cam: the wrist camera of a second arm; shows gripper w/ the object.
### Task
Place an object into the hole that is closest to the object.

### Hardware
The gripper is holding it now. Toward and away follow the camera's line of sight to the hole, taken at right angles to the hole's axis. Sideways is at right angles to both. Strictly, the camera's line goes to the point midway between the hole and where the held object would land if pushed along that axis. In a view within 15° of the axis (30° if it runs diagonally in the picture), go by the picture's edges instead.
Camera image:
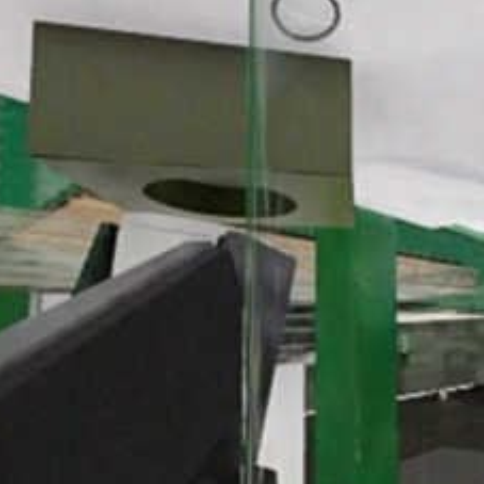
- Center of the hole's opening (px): [225, 201]

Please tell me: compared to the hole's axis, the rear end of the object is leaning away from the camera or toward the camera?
Away

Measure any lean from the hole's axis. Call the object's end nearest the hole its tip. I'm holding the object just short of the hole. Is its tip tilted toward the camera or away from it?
Toward the camera.
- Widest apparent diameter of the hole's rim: 156 px
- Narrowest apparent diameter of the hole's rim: 37 px
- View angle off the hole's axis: 75°
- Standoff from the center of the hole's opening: 10.3 mm

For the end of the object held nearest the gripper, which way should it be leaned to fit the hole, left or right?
right

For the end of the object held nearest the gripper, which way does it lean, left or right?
left
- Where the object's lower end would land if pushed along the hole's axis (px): [202, 196]
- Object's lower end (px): [201, 229]
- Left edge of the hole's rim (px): [142, 192]

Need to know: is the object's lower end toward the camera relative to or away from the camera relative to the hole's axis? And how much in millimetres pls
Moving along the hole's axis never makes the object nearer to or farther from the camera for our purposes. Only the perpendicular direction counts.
Can't tell exactly from this view: probably between 12.0 mm toward and 0.0 mm. I'd look again from closer, or from another side.
